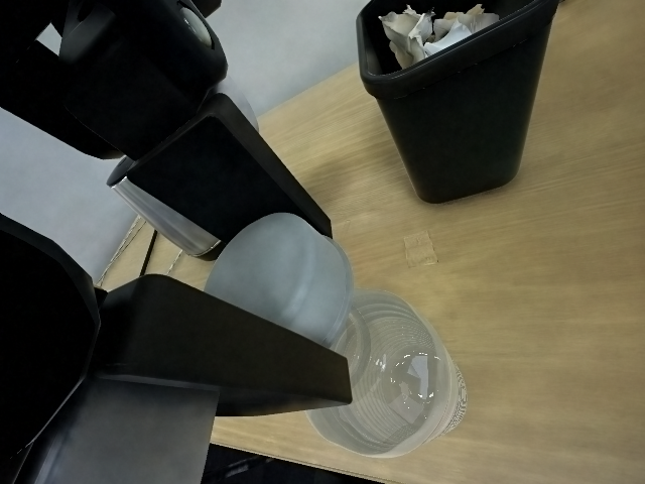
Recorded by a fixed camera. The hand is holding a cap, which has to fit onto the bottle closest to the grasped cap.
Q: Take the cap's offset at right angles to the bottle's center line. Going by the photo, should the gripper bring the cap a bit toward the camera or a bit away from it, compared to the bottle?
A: A bit away from the camera, 8.5 mm.
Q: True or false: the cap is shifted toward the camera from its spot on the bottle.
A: True
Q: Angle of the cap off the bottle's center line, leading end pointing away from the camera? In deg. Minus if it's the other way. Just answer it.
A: -3
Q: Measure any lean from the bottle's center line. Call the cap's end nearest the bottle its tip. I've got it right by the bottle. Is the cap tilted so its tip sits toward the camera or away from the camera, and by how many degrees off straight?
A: Tip toward the camera, 3°
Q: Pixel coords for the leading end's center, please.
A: (291, 296)
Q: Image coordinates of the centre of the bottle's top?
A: (319, 341)
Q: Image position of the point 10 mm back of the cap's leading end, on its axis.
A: (258, 277)
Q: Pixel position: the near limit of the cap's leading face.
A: (347, 320)
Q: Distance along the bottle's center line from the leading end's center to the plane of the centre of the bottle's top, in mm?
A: 31.0 mm
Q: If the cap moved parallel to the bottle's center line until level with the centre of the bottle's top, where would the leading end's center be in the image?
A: (350, 331)
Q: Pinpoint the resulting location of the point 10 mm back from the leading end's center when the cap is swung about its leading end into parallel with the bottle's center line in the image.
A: (260, 277)
